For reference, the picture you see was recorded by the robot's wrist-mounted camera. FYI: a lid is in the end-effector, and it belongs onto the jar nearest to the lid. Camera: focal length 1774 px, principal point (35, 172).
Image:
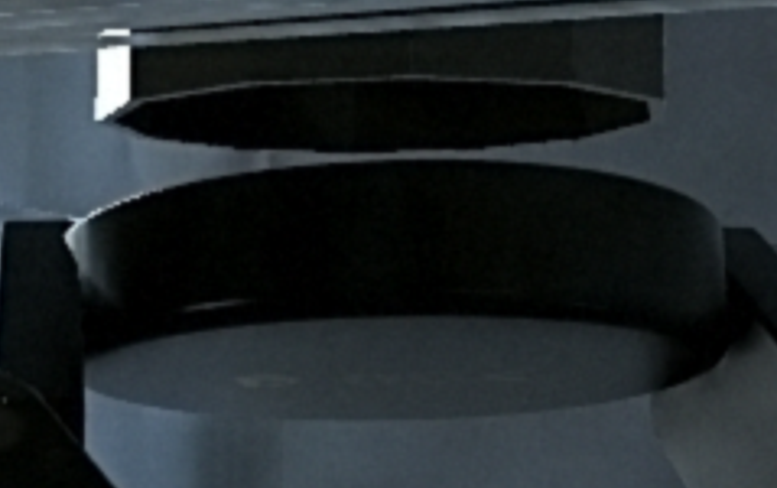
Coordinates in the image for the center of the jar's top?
(377, 123)

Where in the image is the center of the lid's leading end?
(378, 247)

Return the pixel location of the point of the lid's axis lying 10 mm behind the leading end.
(383, 355)

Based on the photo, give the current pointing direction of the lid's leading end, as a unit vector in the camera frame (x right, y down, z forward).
[0.01, -0.96, 0.28]

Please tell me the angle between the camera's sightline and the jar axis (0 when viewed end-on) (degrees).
82.4

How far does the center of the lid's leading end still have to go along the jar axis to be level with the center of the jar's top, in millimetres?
11.8 mm

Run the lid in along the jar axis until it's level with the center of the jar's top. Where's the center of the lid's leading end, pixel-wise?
(378, 119)

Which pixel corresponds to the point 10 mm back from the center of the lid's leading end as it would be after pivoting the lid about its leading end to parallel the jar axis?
(378, 357)

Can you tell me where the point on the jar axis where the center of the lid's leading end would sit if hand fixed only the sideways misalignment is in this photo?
(377, 249)

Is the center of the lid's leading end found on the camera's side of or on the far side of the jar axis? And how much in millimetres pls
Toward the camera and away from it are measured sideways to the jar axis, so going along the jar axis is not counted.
Can't tell exactly from this view: probably between 6.0 mm to the camera's side and 4.0 mm to the far side. I'd look again from closer, or from another side.

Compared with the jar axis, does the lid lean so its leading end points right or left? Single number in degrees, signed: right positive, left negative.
-2.5

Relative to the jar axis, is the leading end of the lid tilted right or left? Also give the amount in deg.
2.5 degrees left

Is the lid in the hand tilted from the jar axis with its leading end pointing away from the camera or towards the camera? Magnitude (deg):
9.9 degrees away

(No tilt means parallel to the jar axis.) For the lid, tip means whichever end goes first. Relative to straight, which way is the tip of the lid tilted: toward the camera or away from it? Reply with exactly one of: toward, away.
away
